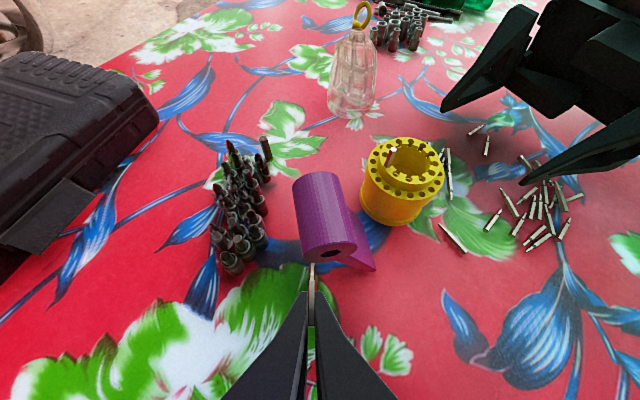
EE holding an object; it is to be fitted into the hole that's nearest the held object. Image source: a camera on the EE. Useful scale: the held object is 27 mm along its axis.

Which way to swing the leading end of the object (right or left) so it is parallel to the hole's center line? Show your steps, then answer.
Leading end at (312,263)
20 mm back along its center line: (311,308)
If it were straight, that would be at (320,308)
The difference has a component of 8.3 px left
At about 2.33 px/mm, that's 8.3 / 2.33 = 3.6 mm
Its rear end leans asin(3.6 / 20) = 10° that way, so its leading end points right
=> Left
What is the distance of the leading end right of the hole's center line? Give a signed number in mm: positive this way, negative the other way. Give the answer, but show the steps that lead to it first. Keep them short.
Leading end at (312,263), hole at (330,253)
Gap along the axis ≈ 2.1 mm
Pushed straight in, it lands at (311,258)
Its miss has a component of 19.6 px left
Scale that way ≈ 2.11 px/mm
Offset = 19.6 / 2.11 = 9.3 mm
=> -9.3
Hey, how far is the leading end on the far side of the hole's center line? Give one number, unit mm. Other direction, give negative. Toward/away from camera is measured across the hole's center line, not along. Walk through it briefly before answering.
Leading end at (312,263), hole at (330,253)
Gap along the axis ≈ 2.1 mm
Pushed straight in, it lands at (311,258)
Its miss has a component of 1.1 px away from the camera
Scale that way ≈ 0.63 px/mm
Offset = 1.1 / 0.63 = 1.7 mm
=> 1.7
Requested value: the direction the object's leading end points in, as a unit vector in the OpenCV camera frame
[0.00, -0.84, 0.55]
